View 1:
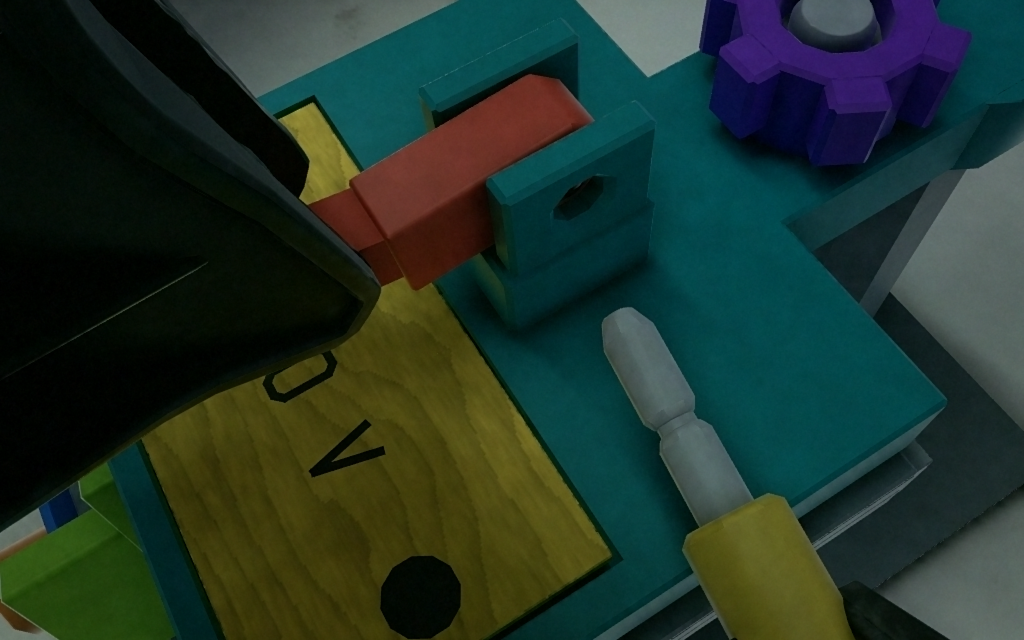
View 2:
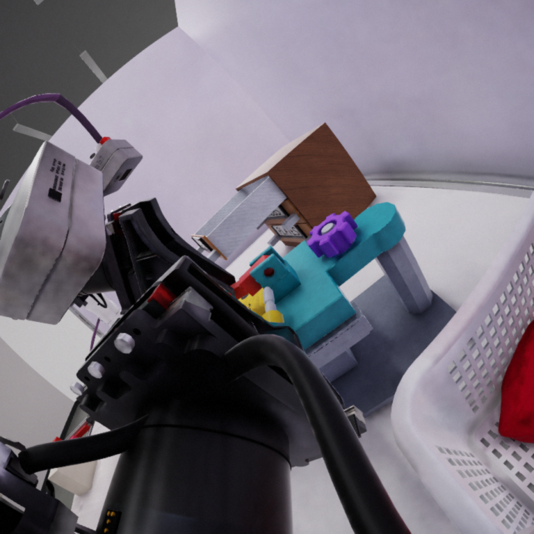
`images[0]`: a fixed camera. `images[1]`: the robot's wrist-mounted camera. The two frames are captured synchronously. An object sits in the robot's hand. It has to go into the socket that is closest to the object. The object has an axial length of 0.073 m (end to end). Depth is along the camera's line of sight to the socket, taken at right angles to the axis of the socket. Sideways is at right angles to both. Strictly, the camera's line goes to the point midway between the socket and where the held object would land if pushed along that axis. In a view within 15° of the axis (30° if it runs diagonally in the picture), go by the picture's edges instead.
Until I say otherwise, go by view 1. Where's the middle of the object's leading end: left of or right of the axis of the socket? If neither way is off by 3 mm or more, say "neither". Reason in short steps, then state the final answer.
Leading end at (615,315), socket at (583,203)
Gap along the axis ≈ 18.9 mm
Pushed straight in, it lands at (551,227)
Its miss has a component of 40.0 px left
Scale that way ≈ 6.26 px/mm
Offset = 40.0 / 6.26 = 6.4 mm
=> Left
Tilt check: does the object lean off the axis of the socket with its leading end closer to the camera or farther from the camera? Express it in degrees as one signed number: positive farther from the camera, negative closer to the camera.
-6
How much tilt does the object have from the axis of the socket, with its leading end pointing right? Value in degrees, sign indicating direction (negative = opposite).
7
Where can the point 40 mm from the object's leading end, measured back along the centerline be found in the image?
(751,559)
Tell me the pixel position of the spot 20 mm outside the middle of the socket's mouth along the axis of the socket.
(654,295)
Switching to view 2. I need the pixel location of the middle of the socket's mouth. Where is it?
(269,273)
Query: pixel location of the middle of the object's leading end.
(267,288)
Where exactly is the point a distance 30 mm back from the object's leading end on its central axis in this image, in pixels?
(271,313)
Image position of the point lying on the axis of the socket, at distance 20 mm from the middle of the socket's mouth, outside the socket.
(271,283)
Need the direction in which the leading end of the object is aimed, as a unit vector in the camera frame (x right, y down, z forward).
[-0.11, -0.55, 0.83]
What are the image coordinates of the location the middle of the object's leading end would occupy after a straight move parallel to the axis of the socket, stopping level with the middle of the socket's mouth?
(265,278)
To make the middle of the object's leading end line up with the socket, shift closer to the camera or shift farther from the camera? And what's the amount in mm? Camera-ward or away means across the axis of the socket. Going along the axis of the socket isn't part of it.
Closer, 4.7 mm
